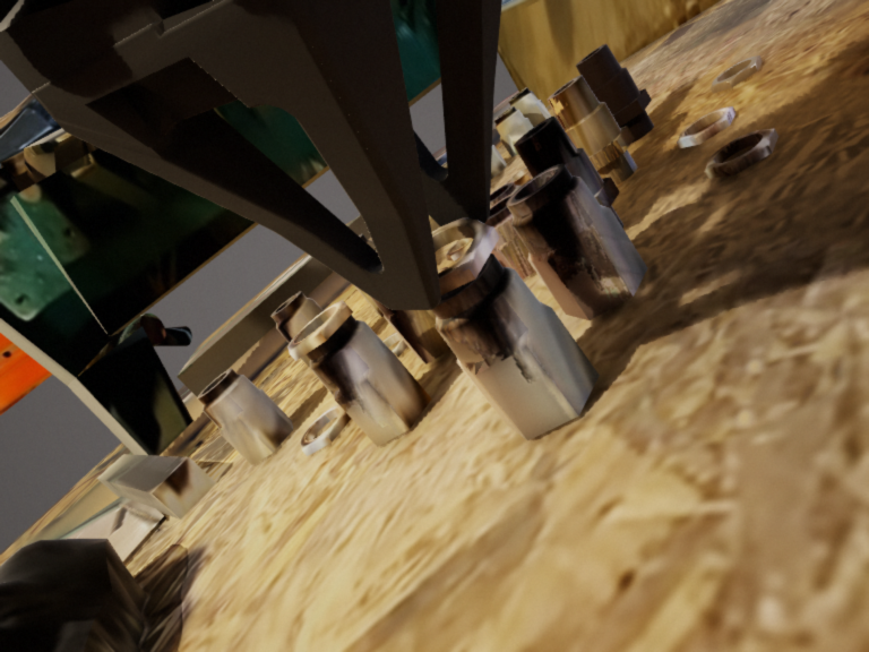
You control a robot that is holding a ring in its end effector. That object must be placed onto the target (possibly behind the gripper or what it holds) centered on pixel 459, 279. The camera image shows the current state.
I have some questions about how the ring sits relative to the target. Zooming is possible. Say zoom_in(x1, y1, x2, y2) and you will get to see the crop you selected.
zoom_in(390, 200, 540, 350)
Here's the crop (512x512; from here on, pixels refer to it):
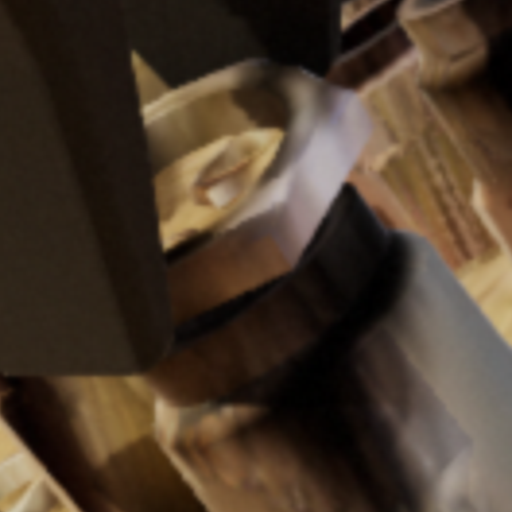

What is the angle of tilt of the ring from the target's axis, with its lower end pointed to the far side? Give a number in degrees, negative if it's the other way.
14

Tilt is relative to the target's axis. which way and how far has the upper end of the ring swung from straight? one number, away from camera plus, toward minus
-14°

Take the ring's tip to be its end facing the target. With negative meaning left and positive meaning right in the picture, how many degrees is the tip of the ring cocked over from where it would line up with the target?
-3°
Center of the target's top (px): [238, 271]
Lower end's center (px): [196, 216]
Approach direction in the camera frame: [0.59, 0.75, 0.29]
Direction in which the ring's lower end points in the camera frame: [0.51, 0.68, 0.52]
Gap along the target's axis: 0.53 cm
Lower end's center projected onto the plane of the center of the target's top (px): [239, 272]
